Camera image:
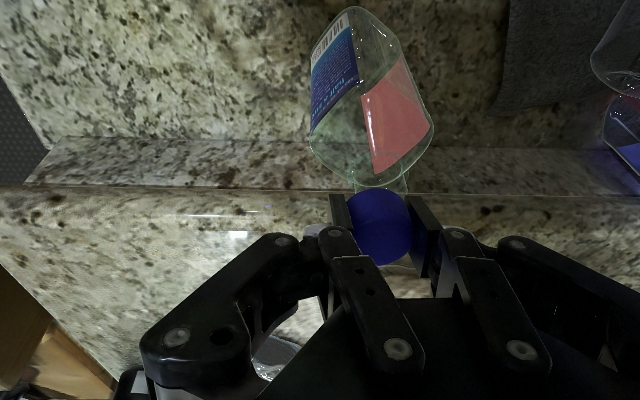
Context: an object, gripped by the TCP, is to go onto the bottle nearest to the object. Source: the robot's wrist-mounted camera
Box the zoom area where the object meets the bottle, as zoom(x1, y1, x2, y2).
zoom(320, 140, 460, 280)
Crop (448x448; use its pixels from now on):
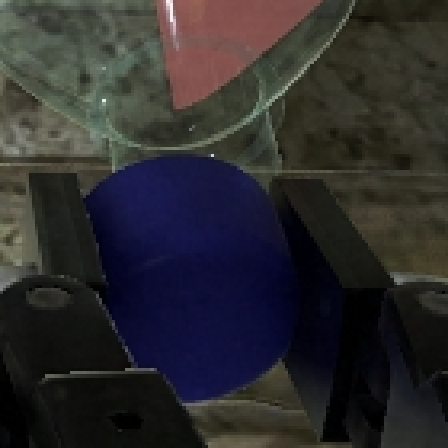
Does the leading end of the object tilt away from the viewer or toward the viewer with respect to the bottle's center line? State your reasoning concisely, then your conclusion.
If it were straight, the object would be seen about 48° from end-on
It's seen about 39° from end-on
Its tail end leans 48 - 39 = 9° toward the viewer, so its leading end points away from the viewer
Answer: Away
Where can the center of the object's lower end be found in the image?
(171, 242)
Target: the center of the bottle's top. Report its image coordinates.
(197, 176)
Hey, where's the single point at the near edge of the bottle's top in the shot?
(187, 115)
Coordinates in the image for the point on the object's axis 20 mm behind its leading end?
(192, 334)
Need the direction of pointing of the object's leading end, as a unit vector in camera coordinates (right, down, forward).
[-0.02, -0.57, 0.82]
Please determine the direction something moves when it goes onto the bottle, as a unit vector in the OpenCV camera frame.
[-0.01, -0.71, 0.70]
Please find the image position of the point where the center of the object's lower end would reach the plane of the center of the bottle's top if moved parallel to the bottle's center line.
(161, 180)
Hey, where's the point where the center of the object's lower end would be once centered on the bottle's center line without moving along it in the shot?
(208, 238)
